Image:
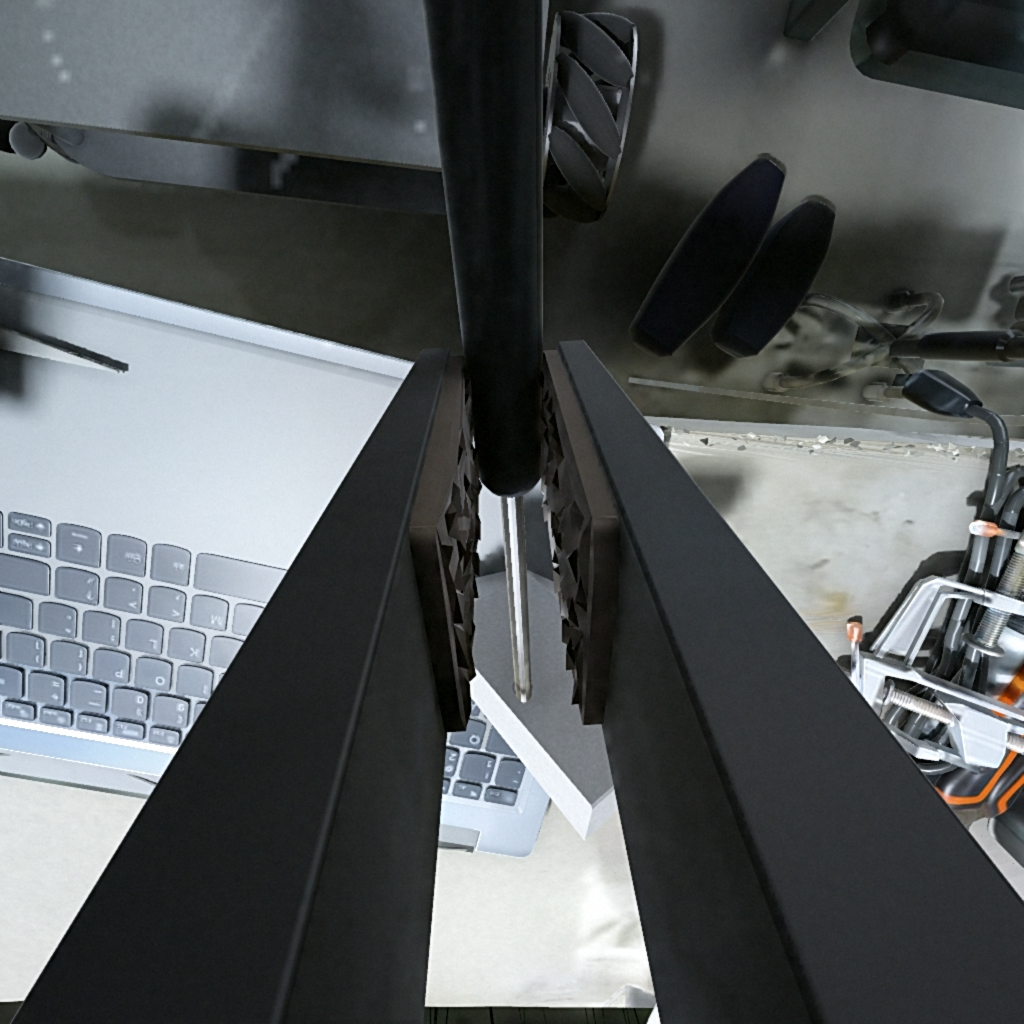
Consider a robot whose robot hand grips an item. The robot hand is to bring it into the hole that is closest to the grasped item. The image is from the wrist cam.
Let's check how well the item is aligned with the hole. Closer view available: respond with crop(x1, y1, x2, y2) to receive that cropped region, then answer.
crop(440, 590, 640, 790)
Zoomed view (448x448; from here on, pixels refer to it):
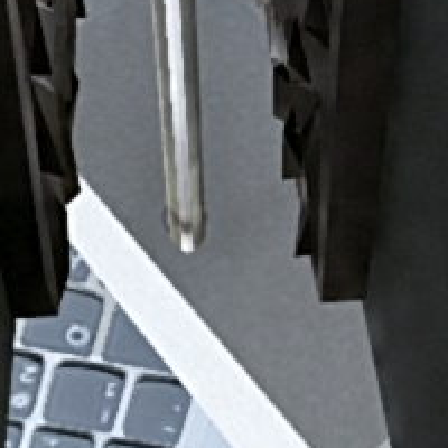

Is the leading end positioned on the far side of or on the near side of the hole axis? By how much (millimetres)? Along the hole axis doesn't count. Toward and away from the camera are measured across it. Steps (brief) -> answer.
Leading end at x=189, y=255, hole at x=184, y=219
Gap along the axis ≈ 4.1 mm
Pushed straight in, it lands at x=187, y=275
Its miss has a component of 55.6 px to the near side
Scale that way ≈ 7.13 px/mm
Offset = 55.6 / 7.13 = 7.8 mm
Final answer: 7.8 mm to the near side

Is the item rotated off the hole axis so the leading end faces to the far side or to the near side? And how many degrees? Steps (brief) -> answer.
If it were straight, the item would be seen about 34° from end-on
It's seen about 29° from end-on
Its rear end leans 34 - 29 = 5° to the near side, so its leading end points to the far side
Final answer: 5 degrees to the far side

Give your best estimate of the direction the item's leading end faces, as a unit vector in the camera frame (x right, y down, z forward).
[0.05, 0.76, 0.64]

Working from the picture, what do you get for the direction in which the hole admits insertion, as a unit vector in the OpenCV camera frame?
[-0.03, 0.81, 0.58]

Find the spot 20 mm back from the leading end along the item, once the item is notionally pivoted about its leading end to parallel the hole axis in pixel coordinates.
x=196, y=144
